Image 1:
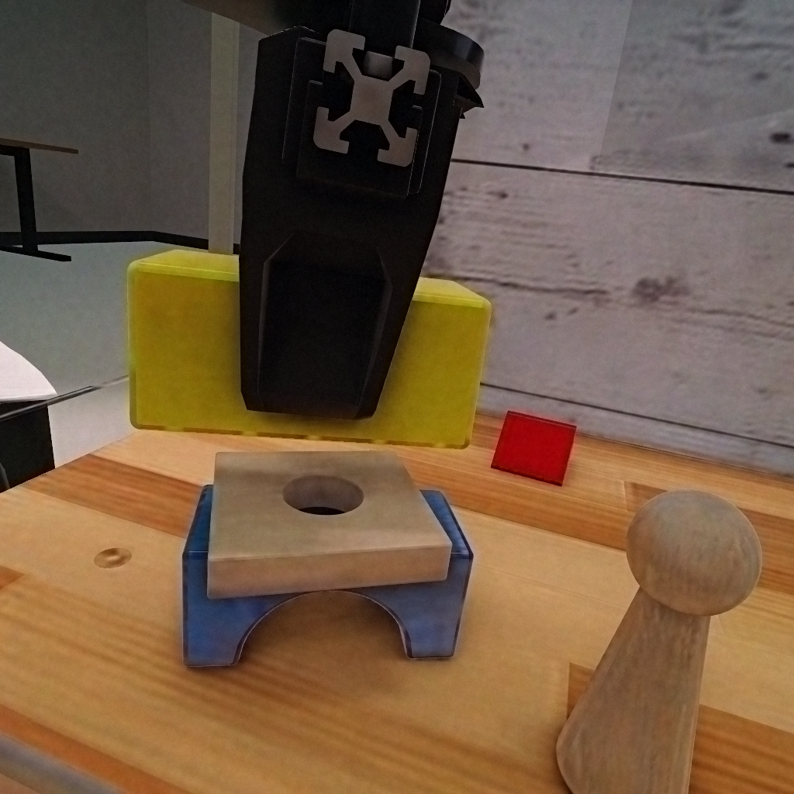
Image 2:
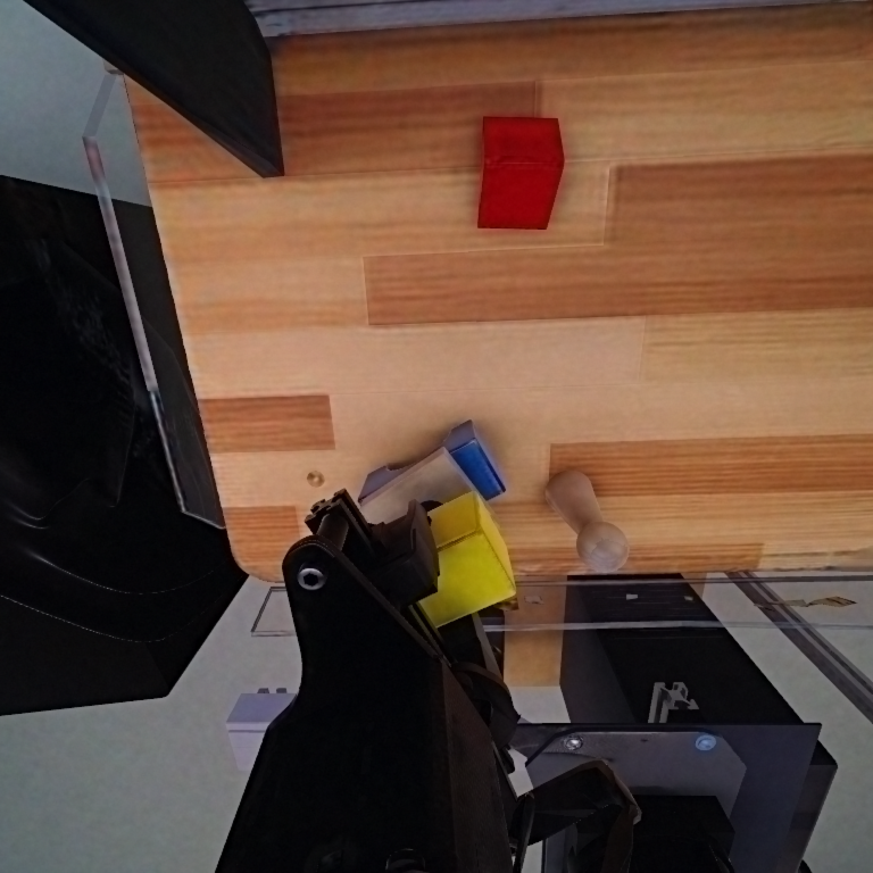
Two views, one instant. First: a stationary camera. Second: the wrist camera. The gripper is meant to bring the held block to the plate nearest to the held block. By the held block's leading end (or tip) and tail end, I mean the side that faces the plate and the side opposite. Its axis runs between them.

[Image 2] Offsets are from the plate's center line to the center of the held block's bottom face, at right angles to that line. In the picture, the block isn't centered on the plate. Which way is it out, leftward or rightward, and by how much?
Leftward, 2 mm
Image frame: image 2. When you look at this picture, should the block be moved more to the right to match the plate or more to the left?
right
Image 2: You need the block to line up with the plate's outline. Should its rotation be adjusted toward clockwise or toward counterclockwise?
It should be adjusted toward counterclockwise.
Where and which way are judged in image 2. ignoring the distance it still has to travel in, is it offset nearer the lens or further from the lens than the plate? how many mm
further from the lens, 3 mm
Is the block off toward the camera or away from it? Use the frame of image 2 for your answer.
away
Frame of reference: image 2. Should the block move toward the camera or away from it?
toward
